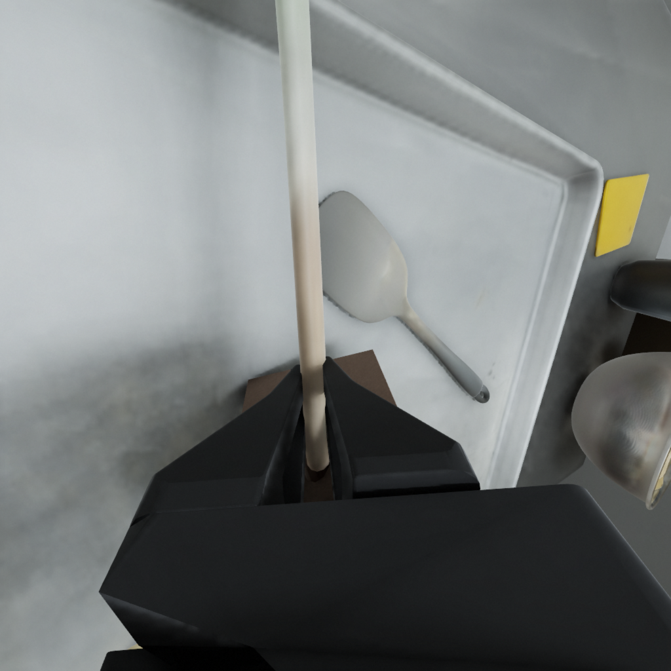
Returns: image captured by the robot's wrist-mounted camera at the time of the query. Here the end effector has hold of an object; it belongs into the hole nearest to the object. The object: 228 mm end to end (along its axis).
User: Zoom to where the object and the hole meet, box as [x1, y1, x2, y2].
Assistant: [120, 290, 450, 620]
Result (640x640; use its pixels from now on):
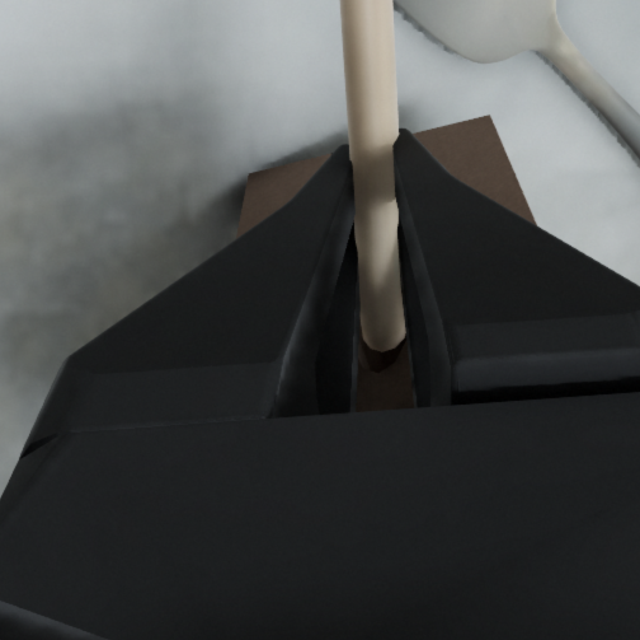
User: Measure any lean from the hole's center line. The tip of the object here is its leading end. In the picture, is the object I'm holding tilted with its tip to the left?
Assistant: Yes
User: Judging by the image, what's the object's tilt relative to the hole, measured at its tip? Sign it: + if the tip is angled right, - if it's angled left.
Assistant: -13°
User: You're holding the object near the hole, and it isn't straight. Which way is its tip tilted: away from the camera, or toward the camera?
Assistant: toward
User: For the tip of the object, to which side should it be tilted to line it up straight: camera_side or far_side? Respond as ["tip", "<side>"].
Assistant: ["tip", "far_side"]
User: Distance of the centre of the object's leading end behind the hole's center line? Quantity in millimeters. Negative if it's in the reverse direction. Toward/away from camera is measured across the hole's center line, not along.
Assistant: -5.2
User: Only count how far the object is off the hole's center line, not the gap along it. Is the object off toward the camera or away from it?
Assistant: toward
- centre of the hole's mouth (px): (382, 315)
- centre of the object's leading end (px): (385, 331)
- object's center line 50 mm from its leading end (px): (370, 81)
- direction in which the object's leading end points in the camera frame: [0.04, 0.97, 0.25]
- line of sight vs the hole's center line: 45°
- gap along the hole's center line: 1.0 mm
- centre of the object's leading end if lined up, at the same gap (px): (381, 311)
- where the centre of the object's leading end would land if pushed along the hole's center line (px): (386, 334)
